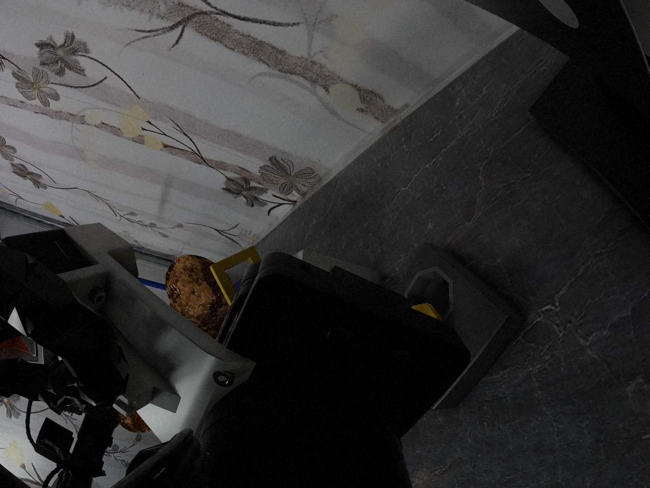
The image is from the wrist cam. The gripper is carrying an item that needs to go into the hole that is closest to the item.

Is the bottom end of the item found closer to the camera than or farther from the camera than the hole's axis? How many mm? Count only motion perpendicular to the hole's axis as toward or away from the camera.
6.0 mm closer
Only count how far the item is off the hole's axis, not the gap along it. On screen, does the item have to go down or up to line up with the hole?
Up
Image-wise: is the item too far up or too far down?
Too far down
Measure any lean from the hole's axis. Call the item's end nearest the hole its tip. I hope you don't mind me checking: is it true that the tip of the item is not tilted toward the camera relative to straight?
No
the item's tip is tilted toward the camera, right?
yes
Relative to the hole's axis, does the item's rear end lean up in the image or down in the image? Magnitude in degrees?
5° up
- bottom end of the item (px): (420, 333)
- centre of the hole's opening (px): (426, 300)
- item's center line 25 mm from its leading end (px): (391, 325)
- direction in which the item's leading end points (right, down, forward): [0.86, 0.35, 0.36]
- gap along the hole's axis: 5.9 mm
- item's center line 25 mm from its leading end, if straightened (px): (392, 329)
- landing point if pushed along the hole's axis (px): (426, 334)
